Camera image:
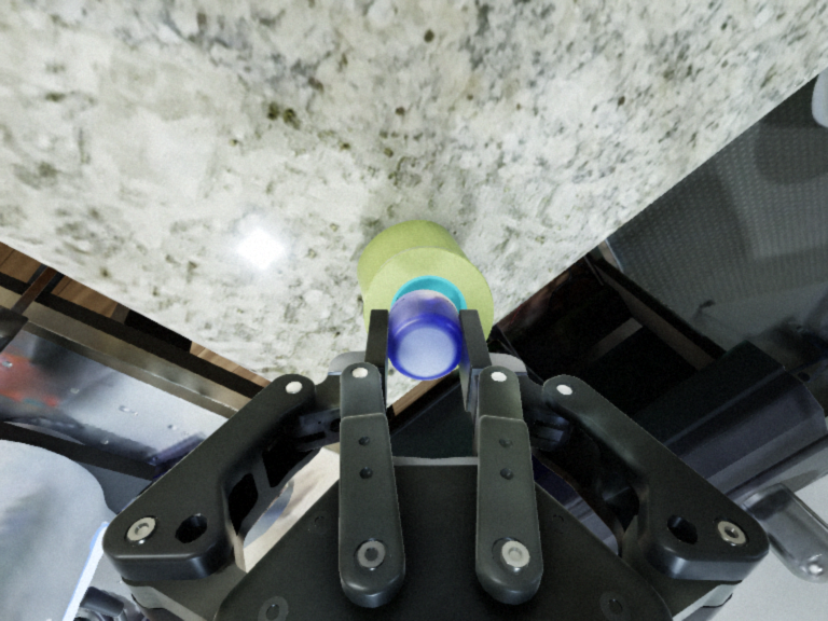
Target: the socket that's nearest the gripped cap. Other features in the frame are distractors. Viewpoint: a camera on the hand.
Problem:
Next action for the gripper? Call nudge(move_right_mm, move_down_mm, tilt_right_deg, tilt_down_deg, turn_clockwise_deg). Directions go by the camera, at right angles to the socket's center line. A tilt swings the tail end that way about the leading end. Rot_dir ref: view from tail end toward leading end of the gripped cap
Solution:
nudge(3.5, 3.0, -1, -14, 0)
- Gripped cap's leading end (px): (423,322)
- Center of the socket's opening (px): (428,313)
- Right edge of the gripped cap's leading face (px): (459,321)
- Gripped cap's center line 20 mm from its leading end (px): (425,346)
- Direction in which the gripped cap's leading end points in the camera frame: [-0.03, -0.44, 0.90]
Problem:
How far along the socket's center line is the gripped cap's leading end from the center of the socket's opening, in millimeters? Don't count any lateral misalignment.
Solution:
Unclear from nearly end-on: about 11 to 32 mm. A look from the side would settle it.
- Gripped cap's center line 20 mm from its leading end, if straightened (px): (424,335)
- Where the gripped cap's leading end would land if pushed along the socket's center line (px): (421,307)
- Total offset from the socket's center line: 5 mm
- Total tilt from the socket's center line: 13.7°
